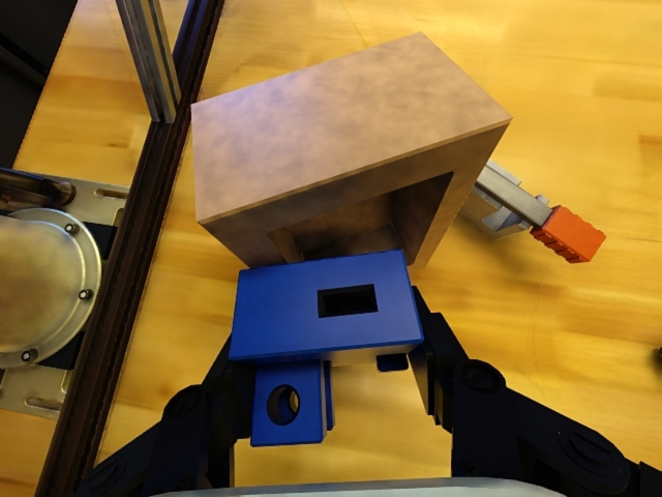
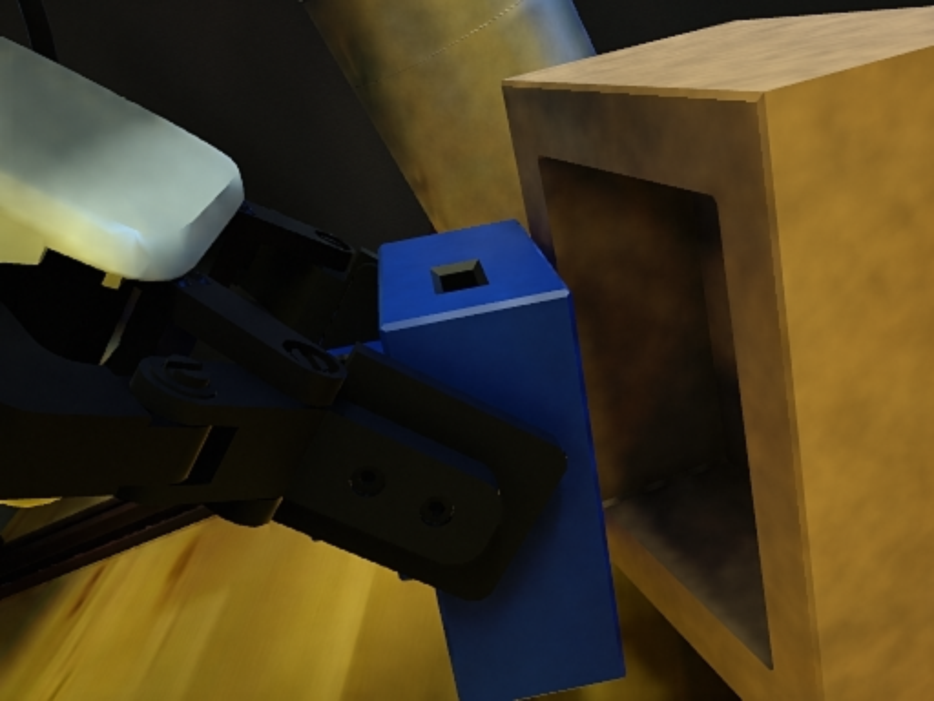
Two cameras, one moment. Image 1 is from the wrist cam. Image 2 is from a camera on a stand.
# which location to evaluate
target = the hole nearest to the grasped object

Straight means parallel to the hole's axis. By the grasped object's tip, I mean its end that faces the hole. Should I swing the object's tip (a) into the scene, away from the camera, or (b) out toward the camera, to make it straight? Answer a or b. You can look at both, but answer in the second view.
a

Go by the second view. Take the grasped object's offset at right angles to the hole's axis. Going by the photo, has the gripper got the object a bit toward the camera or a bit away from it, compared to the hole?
A bit away from the camera, 23.6 mm.

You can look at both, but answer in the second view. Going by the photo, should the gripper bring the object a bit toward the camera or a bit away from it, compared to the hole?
A bit toward the camera, 23.6 mm.

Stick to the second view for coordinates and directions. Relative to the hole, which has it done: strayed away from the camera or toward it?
away

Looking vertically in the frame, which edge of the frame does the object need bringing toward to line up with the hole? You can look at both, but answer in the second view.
The top edge

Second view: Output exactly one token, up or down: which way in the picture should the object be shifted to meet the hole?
up

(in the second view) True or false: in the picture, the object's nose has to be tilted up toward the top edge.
True
